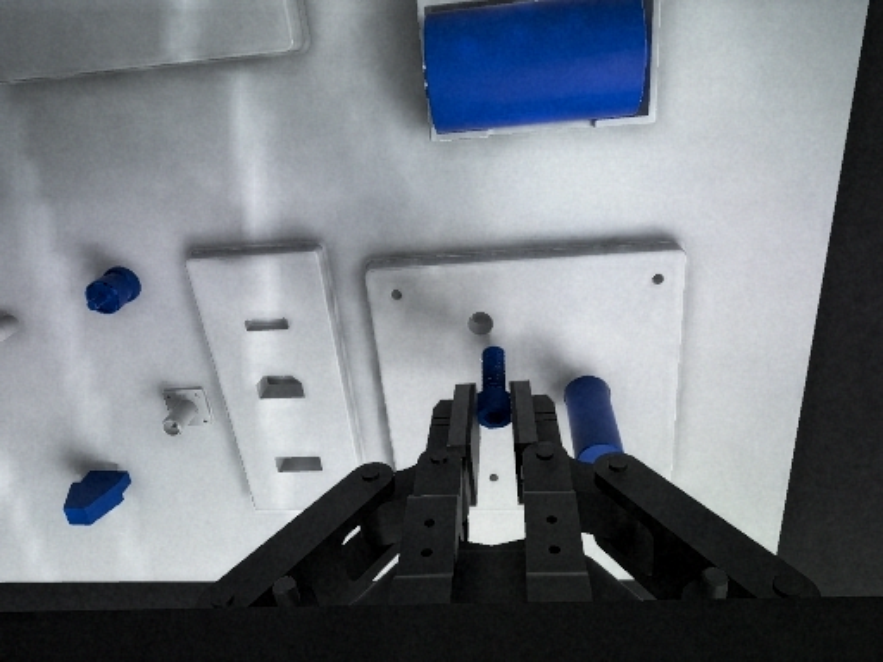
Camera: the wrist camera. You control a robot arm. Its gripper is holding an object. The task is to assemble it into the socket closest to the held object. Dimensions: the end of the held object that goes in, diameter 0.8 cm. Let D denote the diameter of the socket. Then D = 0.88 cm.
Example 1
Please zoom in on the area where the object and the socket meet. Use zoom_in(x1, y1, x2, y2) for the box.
zoom_in(390, 290, 570, 470)
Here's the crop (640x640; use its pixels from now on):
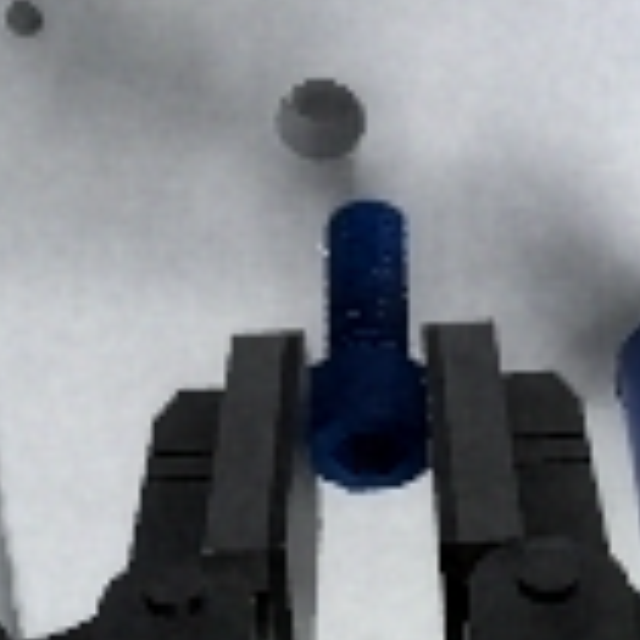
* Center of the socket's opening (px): x=319, y=121
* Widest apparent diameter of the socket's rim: 88 px
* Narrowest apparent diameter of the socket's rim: 78 px
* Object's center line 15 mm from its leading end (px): x=367, y=341
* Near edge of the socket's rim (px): x=321, y=81
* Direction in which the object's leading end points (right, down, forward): [0.04, -0.74, 0.67]
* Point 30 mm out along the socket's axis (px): x=308, y=264
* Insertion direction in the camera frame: [0.09, -0.44, 0.89]
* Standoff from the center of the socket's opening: 5.8 mm
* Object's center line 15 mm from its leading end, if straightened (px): x=363, y=297
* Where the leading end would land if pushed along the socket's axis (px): x=366, y=197
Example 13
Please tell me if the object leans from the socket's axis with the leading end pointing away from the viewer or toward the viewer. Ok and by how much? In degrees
21 deg toward
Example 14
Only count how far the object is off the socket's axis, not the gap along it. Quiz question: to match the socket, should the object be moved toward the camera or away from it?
Toward it
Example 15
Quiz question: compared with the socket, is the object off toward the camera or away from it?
Away from it
